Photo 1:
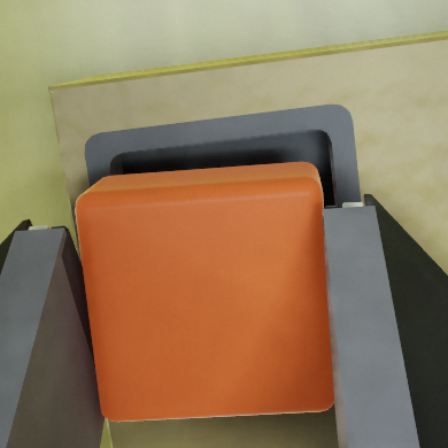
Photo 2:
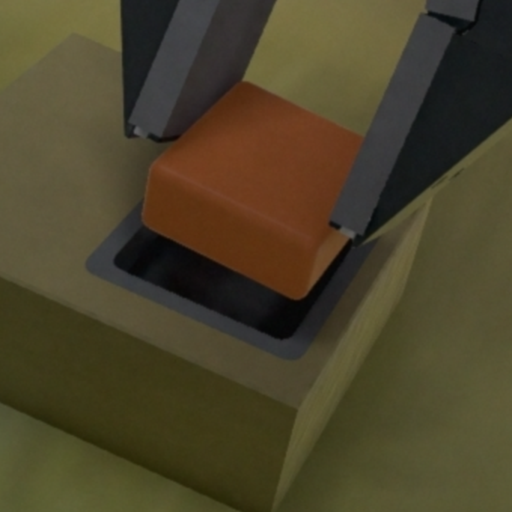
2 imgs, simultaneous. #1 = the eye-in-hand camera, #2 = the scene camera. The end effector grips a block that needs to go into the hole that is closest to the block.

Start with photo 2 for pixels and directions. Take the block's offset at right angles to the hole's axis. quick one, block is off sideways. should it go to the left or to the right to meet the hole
to the left
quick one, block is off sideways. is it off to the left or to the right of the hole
to the right
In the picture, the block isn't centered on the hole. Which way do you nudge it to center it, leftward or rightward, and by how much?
Leftward, 2.3 mm
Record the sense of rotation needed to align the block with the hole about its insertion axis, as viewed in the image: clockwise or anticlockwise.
anticlockwise
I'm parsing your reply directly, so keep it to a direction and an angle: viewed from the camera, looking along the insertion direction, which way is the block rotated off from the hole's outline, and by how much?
clockwise 3°
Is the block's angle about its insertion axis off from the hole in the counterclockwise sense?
No.
